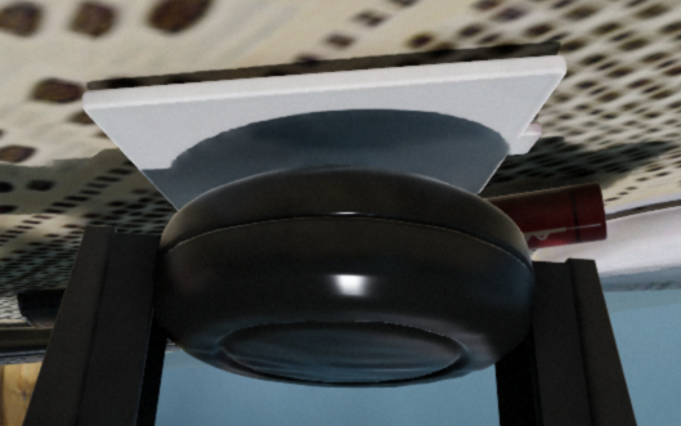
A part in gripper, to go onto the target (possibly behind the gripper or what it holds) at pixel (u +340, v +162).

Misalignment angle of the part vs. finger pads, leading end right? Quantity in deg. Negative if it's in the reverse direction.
-0.4
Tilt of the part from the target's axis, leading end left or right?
right
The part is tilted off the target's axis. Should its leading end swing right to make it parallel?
no
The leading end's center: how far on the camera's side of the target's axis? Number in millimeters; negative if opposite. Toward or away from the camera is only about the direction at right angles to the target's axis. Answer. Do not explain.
1
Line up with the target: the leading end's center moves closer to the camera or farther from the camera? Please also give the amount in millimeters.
farther, 1 mm
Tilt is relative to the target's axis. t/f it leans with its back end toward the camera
true
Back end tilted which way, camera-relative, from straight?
Toward the camera.
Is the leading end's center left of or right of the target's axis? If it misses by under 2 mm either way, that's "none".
none
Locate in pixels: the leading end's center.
(344, 228)
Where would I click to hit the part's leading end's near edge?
(342, 154)
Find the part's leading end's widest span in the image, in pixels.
298 px
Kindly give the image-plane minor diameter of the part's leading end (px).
124 px
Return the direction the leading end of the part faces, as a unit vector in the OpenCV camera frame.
[0.03, -0.93, 0.37]
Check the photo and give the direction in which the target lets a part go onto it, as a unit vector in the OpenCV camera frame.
[-0.08, -0.98, 0.17]
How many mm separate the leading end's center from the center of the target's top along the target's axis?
12 mm
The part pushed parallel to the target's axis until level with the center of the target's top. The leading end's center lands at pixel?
(338, 161)
